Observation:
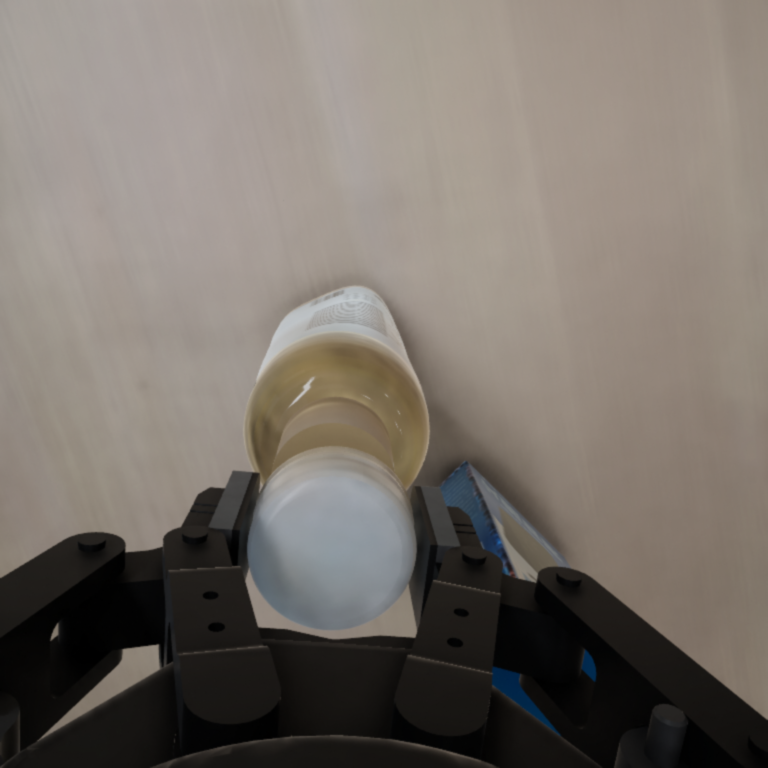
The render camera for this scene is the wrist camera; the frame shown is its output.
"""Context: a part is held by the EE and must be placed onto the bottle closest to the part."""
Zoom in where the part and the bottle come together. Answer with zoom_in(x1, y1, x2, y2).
zoom_in(200, 380, 490, 670)
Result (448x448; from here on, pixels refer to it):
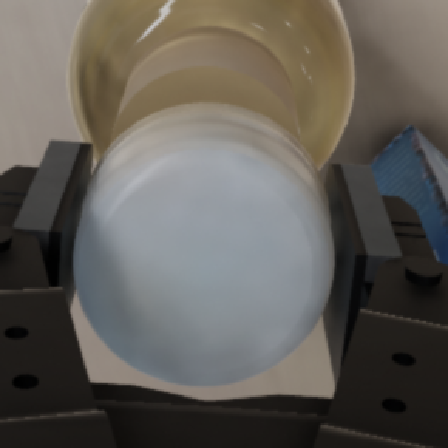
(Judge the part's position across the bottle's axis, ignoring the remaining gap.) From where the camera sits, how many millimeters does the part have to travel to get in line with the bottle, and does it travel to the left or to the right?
0.8 mm, to the left
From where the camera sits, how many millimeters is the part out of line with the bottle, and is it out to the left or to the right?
0.8 mm, to the right
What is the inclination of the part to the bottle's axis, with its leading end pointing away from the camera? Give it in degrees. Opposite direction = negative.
5
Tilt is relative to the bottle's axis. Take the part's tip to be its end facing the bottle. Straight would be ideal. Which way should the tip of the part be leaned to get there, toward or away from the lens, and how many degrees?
Toward the lens, 5°
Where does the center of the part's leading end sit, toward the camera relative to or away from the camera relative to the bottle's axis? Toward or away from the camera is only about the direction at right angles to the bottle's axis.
away
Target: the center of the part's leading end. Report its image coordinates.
(206, 221)
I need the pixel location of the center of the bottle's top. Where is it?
(205, 157)
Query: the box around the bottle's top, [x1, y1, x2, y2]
[109, 66, 302, 245]
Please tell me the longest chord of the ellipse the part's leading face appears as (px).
247 px
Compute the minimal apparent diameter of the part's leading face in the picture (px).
233 px
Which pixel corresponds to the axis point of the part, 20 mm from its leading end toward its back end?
(204, 268)
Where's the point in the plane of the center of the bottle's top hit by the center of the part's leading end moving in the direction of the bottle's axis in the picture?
(209, 174)
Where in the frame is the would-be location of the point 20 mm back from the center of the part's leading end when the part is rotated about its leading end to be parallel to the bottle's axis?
(202, 280)
